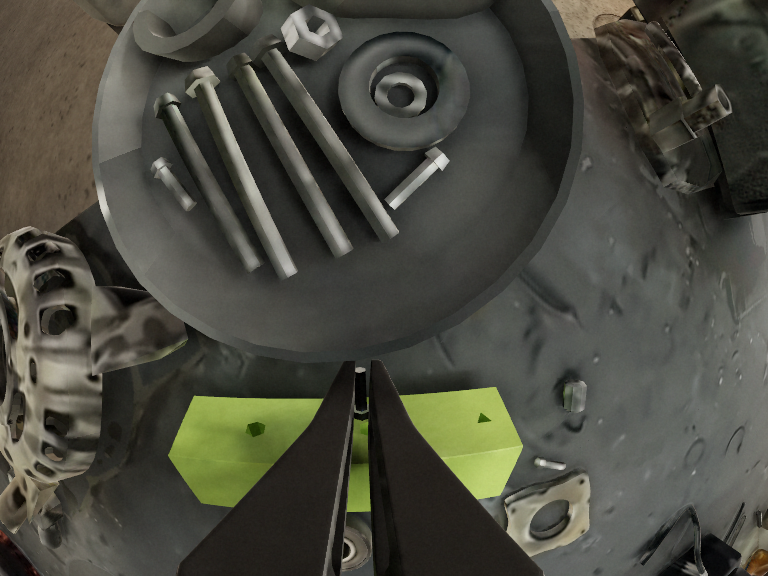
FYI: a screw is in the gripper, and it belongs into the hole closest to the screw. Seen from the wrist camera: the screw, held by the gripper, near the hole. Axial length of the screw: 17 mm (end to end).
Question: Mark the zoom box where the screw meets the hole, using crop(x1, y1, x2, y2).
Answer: crop(320, 360, 430, 470)
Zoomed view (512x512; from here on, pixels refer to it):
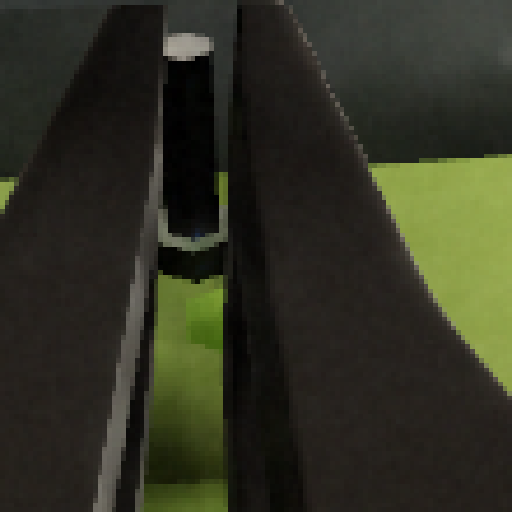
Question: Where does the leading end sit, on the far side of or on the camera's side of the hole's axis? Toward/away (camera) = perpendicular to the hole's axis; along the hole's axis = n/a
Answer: camera's side
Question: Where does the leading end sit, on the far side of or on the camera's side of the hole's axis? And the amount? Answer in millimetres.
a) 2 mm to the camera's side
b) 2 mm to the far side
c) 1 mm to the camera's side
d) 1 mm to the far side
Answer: a
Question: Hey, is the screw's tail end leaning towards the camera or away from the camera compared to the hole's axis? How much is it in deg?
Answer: away, 13°
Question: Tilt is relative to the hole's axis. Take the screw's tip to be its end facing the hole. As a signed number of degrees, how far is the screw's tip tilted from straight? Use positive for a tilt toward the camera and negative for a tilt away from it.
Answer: +13°
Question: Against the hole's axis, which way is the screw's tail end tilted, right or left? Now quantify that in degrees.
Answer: 0°
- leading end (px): [195, 260]
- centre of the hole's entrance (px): [232, 320]
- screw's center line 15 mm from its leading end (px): [184, 67]
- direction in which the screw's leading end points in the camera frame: [0.02, 0.97, 0.24]
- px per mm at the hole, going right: 13.8
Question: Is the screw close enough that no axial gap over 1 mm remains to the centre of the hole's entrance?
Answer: no
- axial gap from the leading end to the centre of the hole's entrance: 10 mm
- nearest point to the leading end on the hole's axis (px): [229, 233]
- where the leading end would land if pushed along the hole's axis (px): [200, 347]
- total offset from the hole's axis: 3 mm
